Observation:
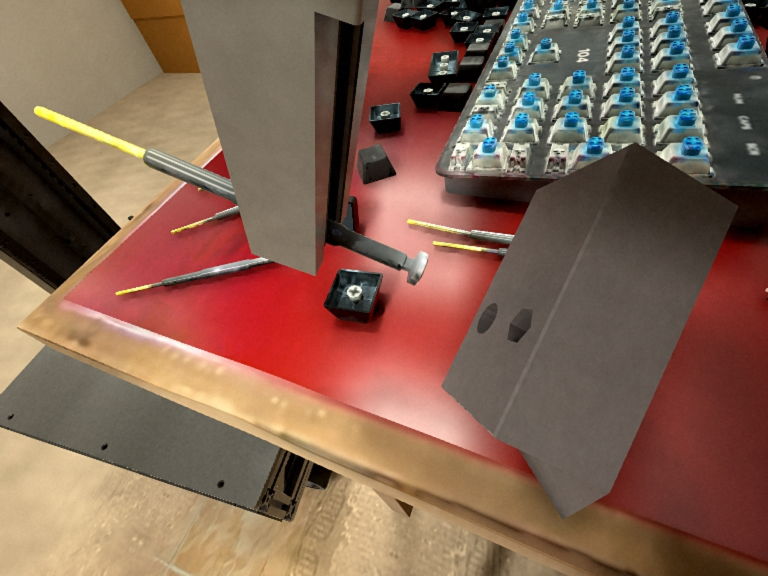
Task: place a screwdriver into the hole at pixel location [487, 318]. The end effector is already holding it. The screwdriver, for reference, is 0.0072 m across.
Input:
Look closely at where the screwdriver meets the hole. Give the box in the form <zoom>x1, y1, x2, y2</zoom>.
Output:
<zoom>270, 160, 550, 440</zoom>
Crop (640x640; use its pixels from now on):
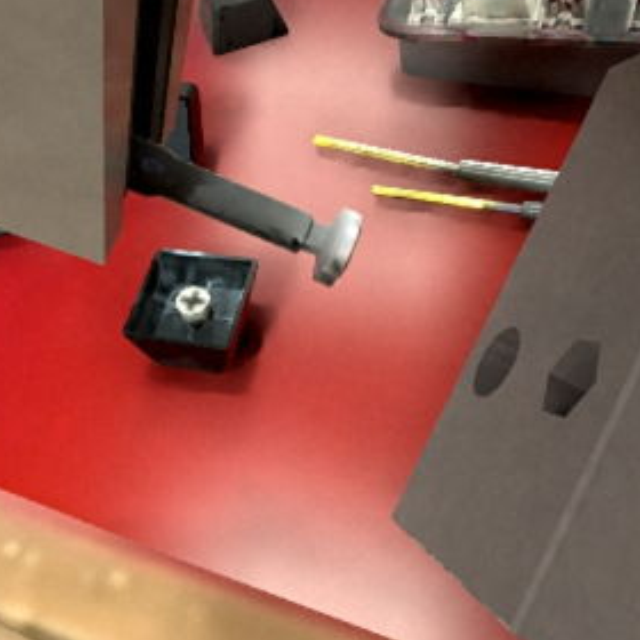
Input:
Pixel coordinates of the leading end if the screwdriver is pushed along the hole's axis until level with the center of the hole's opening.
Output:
[530, 348]
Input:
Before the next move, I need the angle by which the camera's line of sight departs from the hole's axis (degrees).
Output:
67
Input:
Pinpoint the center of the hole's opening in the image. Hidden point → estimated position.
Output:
[496, 362]
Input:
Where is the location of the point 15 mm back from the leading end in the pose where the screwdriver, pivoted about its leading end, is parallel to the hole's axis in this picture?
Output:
[199, 173]
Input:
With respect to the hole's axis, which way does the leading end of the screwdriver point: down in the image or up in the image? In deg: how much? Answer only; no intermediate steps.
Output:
5° up
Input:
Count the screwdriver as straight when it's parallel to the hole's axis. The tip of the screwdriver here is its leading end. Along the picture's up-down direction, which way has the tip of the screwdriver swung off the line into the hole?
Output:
Upward
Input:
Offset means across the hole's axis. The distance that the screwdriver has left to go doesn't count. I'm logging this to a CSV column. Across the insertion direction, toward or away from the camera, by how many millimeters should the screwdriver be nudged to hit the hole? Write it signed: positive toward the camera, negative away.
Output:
-5
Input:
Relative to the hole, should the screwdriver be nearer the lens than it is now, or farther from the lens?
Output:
Farther
